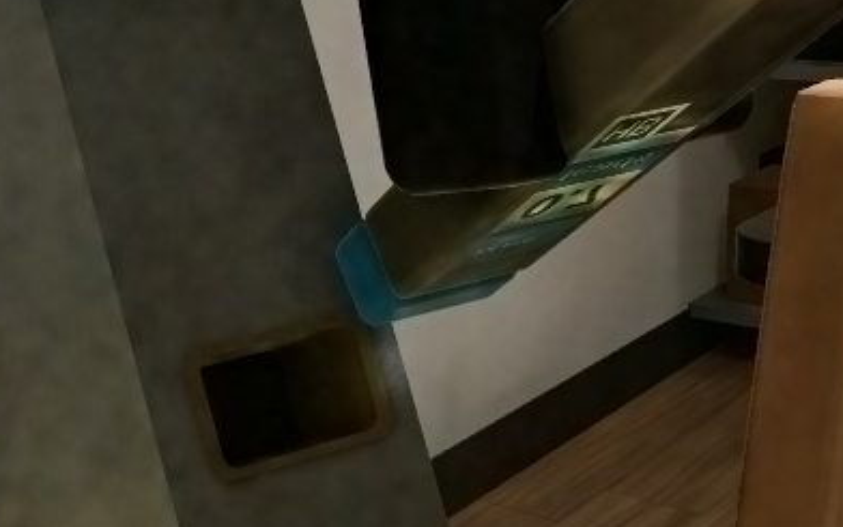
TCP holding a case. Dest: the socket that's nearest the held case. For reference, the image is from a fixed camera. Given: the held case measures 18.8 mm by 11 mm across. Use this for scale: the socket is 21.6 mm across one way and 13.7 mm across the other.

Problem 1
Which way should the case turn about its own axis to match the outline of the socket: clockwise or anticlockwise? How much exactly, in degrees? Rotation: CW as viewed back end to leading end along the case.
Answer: clockwise, 0.1°
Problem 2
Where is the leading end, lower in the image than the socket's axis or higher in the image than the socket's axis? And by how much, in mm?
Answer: higher, 9 mm
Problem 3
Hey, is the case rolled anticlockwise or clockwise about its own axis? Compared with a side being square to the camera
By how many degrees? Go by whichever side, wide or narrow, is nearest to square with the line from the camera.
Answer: clockwise, 24.2°
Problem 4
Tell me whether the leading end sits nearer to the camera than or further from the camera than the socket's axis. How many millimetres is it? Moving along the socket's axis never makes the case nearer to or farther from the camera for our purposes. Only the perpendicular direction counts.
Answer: further, 13 mm
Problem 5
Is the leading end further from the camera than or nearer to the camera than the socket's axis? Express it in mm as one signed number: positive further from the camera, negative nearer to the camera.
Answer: 13
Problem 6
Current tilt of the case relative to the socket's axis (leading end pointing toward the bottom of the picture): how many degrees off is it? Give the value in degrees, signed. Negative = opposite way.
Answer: 11.5
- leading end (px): [410, 274]
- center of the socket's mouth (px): [290, 393]
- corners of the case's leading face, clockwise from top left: [326, 248], [458, 218], [492, 299], [360, 333]
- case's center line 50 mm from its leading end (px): [645, 61]
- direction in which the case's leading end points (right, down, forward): [-0.35, 0.39, 0.85]
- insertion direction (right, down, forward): [-0.41, 0.20, 0.89]
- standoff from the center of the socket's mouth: 15 mm
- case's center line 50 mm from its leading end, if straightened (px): [682, 165]
